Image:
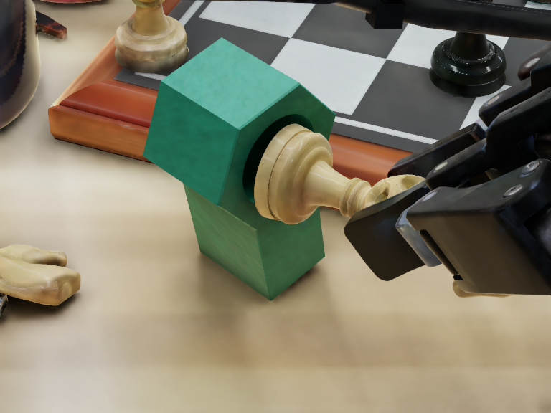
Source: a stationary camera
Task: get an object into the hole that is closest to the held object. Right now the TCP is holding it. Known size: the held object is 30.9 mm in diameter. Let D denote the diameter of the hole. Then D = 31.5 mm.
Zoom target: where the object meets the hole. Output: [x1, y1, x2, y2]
[180, 70, 410, 300]
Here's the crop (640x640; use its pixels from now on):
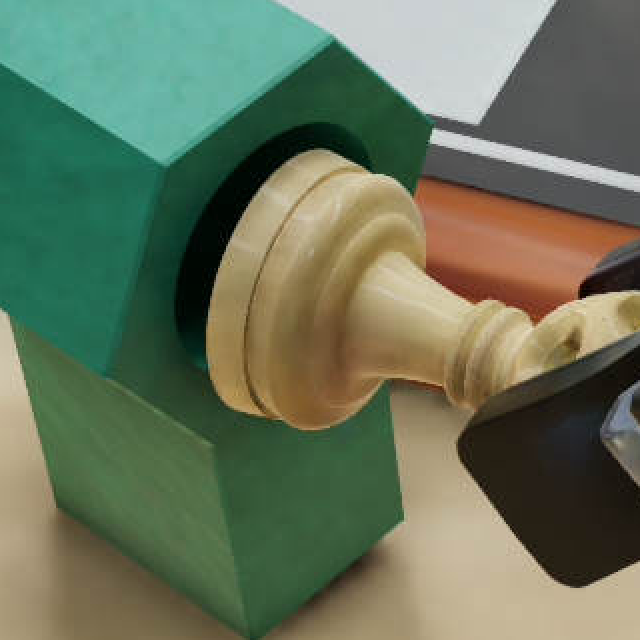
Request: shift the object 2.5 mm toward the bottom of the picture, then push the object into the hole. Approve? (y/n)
No. That move goes the wrong way. Tilt the object's rear end 11 deg toward the bottom of the picture and 6 deg toward the viewer, pivoting on its leading end. Shift the object 2.5 mm toward the top of the picture. Then guide it straight in.
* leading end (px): (284, 280)
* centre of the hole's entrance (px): (275, 249)
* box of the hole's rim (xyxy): [174, 122, 374, 373]
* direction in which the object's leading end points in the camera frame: [-0.83, -0.32, 0.46]
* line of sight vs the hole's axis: 55 deg
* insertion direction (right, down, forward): [-0.70, -0.45, 0.56]
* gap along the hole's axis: 3.3 mm
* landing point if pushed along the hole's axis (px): (263, 267)
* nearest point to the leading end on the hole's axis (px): (296, 261)
